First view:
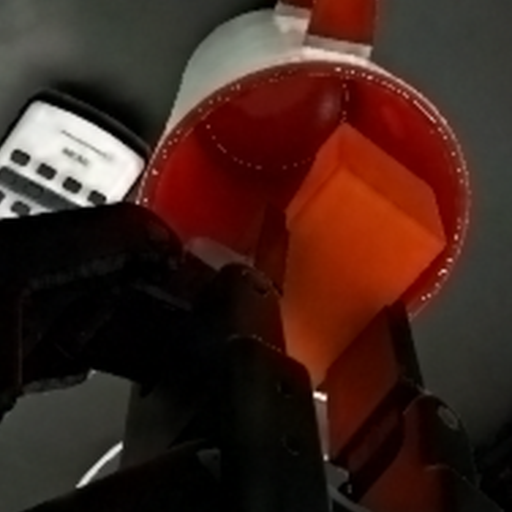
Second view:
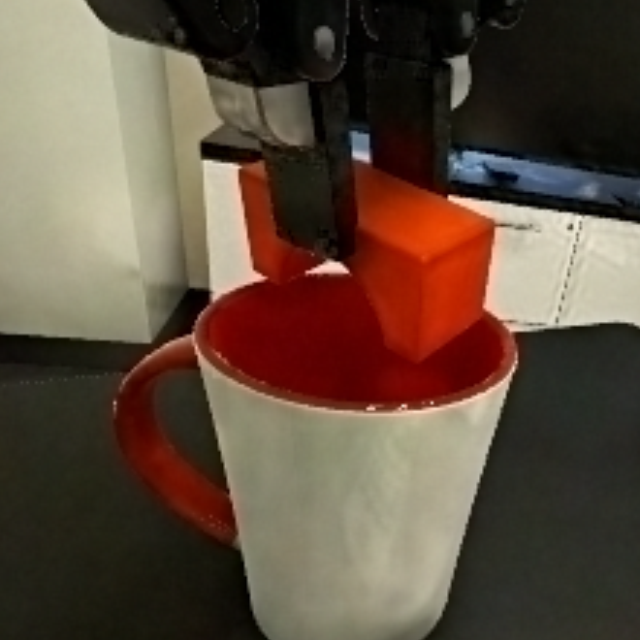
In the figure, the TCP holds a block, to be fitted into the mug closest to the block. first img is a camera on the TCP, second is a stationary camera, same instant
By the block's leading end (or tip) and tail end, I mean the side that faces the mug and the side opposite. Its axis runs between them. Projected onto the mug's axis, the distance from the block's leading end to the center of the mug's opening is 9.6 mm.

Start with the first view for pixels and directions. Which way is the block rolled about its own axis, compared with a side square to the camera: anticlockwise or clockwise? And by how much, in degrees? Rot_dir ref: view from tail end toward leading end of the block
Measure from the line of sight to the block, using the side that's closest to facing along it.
32° clockwise
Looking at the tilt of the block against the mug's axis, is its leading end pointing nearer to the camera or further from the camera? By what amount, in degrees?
5° further
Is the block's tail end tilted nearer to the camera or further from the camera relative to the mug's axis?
nearer
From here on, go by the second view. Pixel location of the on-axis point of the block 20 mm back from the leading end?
(366, 230)
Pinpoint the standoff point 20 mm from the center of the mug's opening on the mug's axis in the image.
(369, 259)
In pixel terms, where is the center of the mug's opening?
(366, 325)
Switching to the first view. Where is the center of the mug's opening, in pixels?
(310, 223)
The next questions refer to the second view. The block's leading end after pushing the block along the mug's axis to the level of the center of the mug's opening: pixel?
(365, 326)
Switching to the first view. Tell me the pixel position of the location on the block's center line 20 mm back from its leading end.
(309, 281)
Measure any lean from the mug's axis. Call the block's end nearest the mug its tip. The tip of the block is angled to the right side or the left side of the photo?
It is angled to the right side.
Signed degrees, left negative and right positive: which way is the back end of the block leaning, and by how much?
-11°
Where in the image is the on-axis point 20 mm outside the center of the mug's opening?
(322, 261)
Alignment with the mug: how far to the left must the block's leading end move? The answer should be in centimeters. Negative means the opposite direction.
-0.05
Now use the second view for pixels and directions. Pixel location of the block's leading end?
(367, 295)
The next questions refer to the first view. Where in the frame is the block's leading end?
(314, 240)
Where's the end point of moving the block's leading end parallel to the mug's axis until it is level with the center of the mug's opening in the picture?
(309, 223)
